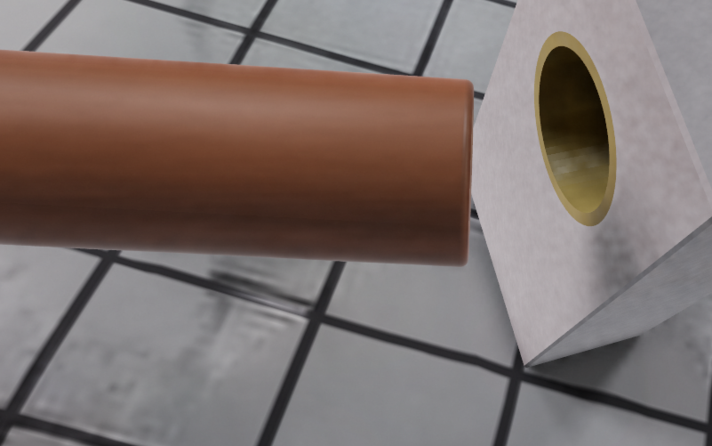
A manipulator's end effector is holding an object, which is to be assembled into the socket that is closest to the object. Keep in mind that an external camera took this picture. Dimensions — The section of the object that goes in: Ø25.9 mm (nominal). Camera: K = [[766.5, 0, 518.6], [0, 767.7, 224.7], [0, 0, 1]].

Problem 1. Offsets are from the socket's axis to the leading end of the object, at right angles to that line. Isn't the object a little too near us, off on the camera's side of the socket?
Yes

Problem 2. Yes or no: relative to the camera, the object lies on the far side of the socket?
No

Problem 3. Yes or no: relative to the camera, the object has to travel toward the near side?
No

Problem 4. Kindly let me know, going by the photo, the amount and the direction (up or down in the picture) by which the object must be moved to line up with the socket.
Up, 3.5 mm

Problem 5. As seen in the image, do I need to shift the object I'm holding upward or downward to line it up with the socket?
upward

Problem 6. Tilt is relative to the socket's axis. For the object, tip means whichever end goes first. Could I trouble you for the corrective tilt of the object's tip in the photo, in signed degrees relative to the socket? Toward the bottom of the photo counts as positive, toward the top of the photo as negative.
-14°

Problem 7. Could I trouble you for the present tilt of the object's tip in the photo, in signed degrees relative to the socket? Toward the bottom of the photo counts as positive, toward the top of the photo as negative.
+14°

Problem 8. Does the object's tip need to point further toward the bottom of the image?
No

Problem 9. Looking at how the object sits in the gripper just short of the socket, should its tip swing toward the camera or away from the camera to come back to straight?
Its tip should swing 15° away from the camera.

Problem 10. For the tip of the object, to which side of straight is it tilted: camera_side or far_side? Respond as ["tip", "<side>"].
["tip", "camera_side"]

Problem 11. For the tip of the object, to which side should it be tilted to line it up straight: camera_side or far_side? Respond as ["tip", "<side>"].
["tip", "far_side"]
